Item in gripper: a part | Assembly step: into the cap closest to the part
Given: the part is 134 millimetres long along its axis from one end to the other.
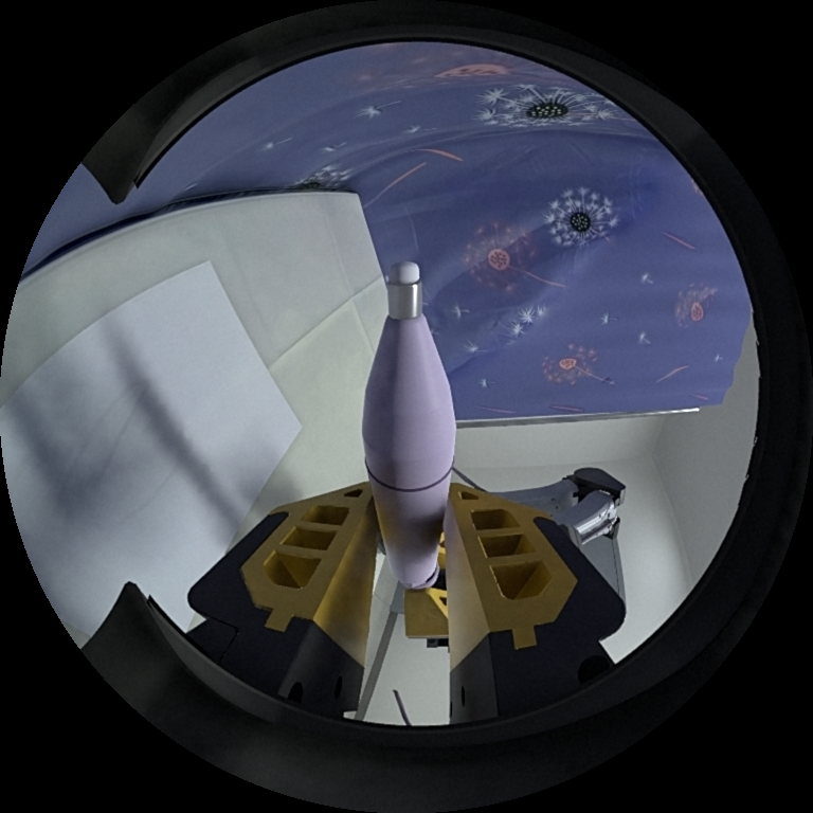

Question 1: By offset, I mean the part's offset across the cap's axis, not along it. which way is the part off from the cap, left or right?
left
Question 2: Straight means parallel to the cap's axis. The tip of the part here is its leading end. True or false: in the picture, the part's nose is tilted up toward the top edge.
False
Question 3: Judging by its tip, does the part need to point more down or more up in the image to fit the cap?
up
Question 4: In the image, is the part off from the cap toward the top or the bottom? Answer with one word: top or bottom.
bottom
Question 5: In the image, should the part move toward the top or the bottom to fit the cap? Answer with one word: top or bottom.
top
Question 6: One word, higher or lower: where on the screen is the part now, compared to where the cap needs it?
lower
